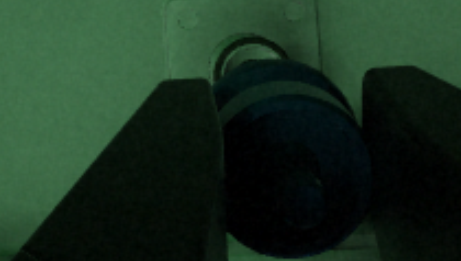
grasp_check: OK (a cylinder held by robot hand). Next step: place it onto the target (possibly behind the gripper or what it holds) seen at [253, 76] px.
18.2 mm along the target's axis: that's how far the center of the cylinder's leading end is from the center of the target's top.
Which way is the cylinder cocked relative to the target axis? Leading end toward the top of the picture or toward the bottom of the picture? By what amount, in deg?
up, 7°

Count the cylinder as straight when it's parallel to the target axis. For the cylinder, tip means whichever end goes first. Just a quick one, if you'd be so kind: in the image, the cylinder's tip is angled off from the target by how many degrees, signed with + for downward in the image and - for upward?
-7°

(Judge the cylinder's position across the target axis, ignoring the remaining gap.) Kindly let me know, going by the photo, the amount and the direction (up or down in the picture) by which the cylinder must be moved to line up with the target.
Up, 4.2 mm

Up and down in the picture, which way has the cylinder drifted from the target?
Down

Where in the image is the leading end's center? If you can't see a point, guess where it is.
(272, 135)

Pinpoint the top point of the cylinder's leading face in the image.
(273, 55)

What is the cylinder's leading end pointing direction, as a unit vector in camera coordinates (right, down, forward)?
[0.03, -0.11, 0.99]

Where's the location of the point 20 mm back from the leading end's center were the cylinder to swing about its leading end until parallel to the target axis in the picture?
(294, 164)

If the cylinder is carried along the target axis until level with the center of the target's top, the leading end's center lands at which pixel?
(258, 116)

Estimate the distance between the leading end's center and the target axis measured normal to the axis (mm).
4.2 mm
